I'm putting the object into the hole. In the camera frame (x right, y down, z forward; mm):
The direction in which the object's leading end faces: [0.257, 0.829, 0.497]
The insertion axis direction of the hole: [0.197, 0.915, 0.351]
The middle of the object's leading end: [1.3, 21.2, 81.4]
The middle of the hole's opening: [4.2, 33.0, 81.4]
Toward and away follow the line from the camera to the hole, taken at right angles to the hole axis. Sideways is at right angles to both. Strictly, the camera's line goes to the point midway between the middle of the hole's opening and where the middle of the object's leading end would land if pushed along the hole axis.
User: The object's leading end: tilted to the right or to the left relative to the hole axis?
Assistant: right
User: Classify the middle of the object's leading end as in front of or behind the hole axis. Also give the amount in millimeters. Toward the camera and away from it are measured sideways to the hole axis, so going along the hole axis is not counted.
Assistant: 4.3 mm behind
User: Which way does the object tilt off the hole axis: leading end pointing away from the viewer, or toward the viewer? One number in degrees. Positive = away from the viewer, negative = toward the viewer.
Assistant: 9
